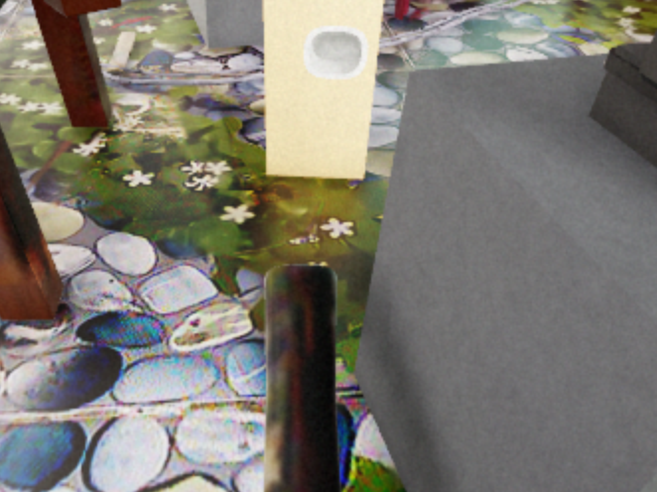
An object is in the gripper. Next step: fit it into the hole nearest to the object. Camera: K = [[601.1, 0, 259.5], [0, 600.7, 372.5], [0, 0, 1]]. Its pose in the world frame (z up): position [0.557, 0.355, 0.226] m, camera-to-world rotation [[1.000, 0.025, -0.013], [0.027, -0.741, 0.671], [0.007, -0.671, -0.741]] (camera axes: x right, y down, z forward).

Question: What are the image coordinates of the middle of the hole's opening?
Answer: (335, 53)

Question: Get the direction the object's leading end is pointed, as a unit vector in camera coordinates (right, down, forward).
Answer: [0.03, -0.87, 0.49]

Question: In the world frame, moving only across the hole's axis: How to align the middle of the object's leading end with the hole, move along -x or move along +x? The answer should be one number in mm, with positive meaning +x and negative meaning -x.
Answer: 2.9

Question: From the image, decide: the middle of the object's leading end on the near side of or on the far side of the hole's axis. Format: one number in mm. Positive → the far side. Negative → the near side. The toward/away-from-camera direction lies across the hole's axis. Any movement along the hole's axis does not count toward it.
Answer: 12.6

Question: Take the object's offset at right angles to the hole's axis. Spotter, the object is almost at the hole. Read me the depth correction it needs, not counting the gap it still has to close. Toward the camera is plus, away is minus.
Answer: +12.6 mm

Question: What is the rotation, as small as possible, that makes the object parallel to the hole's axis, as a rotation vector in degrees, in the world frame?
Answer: [-13, 1, -6]

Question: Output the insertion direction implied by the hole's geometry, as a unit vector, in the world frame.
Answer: [0.10, 0.99, 0.00]

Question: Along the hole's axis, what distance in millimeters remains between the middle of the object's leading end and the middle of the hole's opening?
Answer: Hard to tell at this size: probably 197 to 241 mm. A closer look would settle it.

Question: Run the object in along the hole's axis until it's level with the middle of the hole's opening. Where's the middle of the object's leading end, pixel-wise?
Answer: (328, 73)

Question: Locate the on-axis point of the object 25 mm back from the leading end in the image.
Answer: (300, 329)

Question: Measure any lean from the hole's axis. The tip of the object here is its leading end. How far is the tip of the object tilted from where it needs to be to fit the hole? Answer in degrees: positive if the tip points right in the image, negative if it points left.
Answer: -6°

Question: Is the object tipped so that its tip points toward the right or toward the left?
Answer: Its tip points toward the left.

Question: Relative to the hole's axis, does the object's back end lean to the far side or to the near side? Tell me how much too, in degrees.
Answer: 13° to the far side

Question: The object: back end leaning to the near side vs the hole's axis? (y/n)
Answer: no

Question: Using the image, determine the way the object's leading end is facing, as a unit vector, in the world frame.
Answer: [0.00, 0.98, 0.22]

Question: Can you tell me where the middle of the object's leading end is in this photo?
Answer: (300, 278)
